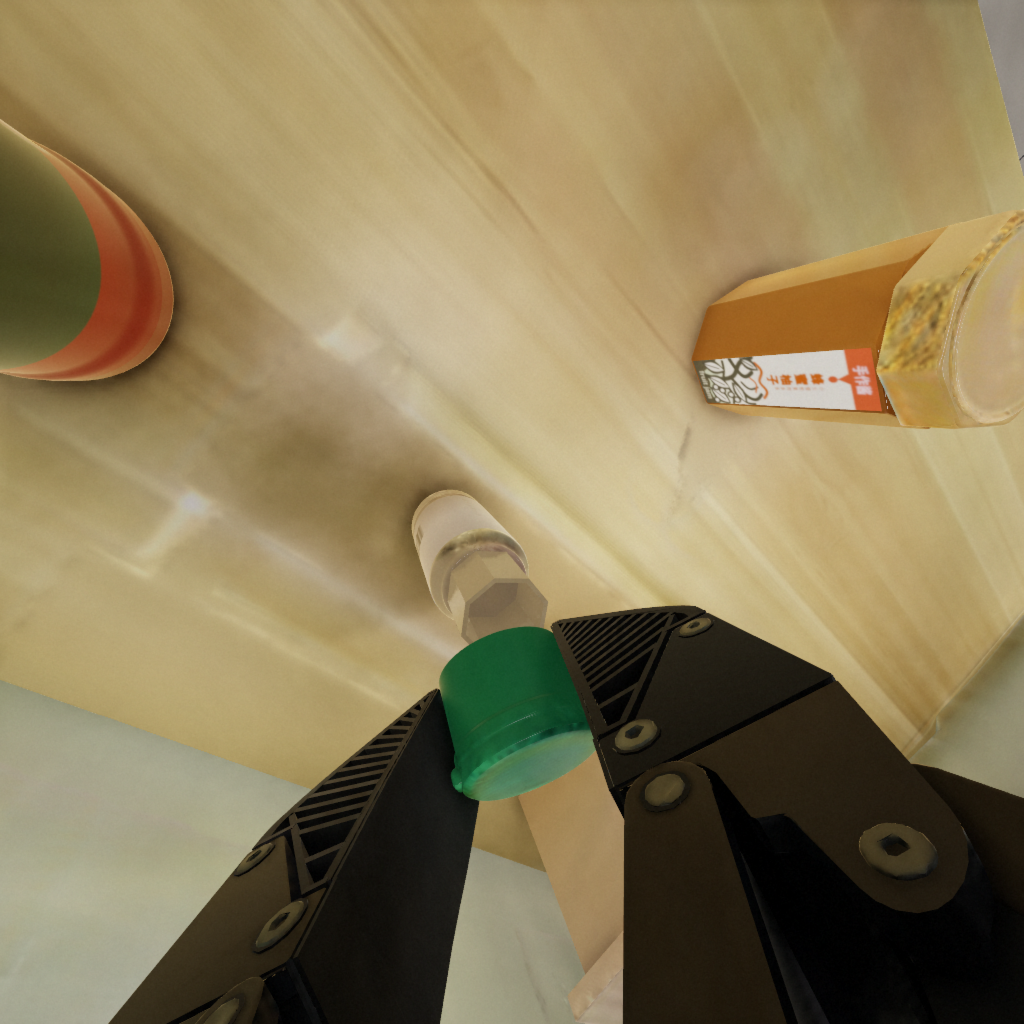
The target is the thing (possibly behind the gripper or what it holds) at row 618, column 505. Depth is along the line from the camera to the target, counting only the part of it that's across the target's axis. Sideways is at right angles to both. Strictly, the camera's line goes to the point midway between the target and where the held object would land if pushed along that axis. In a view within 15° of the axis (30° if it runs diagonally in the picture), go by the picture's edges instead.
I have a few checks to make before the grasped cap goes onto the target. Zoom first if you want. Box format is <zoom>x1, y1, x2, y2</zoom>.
<zoom>320, 490, 650, 820</zoom>
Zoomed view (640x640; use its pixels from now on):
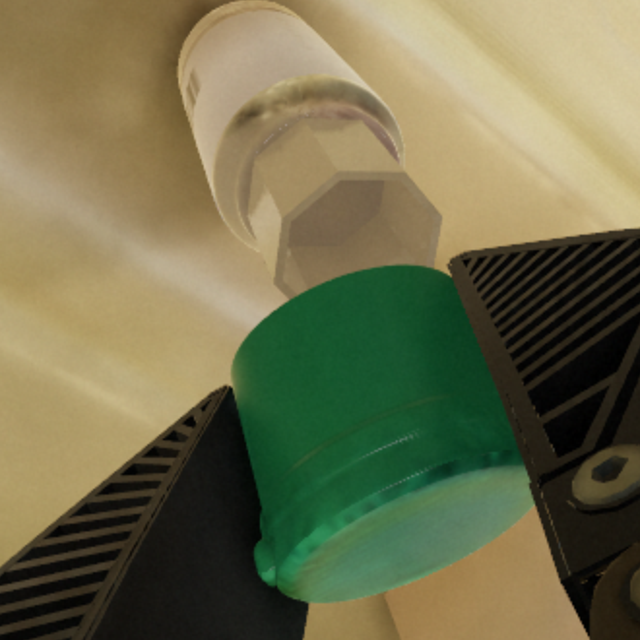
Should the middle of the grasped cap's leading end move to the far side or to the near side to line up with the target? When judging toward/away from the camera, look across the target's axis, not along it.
Near side
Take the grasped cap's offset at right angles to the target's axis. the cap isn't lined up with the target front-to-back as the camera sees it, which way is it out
back, away from the camera
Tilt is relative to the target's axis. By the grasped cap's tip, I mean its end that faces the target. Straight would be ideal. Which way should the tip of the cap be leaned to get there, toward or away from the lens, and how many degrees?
Away from the lens, 24°
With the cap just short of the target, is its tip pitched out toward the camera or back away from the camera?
Out toward the camera
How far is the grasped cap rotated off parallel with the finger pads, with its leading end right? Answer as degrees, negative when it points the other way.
0
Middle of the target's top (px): (360, 249)
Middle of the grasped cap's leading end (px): (350, 339)
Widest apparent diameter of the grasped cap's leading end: 247 px
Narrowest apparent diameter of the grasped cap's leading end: 117 px
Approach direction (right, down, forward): [-0.31, -0.27, 0.91]
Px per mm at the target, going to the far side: 5.5
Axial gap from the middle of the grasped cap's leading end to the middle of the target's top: 15.4 mm
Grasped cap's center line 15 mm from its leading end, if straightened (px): (385, 412)
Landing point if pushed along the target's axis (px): (321, 280)
